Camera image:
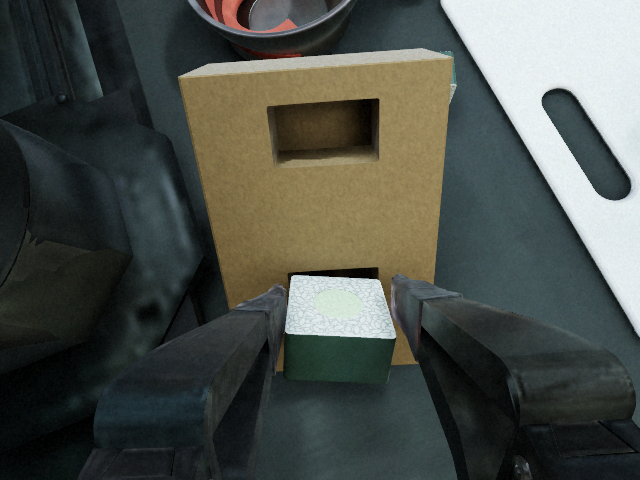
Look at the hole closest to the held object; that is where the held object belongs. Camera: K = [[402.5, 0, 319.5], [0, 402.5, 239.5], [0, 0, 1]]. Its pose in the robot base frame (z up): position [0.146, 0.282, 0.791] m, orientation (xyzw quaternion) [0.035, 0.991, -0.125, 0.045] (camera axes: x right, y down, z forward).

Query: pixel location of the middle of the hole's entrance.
(334, 291)

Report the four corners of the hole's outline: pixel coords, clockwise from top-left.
(287, 272), (378, 266), (378, 309), (292, 314)

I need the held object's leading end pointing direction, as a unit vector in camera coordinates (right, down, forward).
[-0.01, -0.44, 0.90]

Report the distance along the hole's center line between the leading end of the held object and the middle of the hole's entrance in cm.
0.25 cm

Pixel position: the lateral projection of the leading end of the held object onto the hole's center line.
(334, 294)

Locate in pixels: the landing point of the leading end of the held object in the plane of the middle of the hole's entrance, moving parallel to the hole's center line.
(333, 294)

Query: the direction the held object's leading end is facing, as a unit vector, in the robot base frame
[0.05, -0.65, -0.76]

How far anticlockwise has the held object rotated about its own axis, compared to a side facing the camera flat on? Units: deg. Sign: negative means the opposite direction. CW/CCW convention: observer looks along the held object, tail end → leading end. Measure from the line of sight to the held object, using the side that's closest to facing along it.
-8

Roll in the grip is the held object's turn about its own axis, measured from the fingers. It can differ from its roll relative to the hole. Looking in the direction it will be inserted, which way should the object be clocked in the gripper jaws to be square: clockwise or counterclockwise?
Counterclockwise

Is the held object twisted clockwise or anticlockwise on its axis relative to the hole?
clockwise

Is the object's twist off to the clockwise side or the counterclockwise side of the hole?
clockwise

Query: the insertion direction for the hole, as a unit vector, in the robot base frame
[0.04, -0.69, -0.73]

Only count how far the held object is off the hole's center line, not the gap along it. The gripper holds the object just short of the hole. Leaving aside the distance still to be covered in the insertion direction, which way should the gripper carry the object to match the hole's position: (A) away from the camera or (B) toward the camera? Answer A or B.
B

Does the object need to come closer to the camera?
Yes.

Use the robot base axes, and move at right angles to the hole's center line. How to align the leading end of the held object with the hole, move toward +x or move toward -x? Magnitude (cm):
-x, 0.04 cm
